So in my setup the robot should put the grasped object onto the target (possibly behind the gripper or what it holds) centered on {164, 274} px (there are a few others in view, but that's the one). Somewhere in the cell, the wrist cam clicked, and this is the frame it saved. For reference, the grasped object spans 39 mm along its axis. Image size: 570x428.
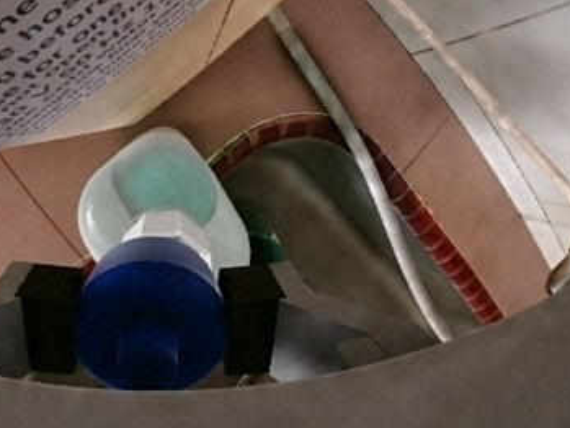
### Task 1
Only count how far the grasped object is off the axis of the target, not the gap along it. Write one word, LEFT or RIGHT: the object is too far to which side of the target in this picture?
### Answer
LEFT
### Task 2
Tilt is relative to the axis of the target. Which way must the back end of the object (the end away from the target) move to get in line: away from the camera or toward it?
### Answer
Away from the camera
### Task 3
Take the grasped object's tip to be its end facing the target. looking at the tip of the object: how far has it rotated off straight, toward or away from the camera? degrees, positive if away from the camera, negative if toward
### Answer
+4°
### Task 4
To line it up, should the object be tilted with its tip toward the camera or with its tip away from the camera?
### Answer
Tilt it 4° with its tip toward the camera.
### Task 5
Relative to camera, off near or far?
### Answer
Far
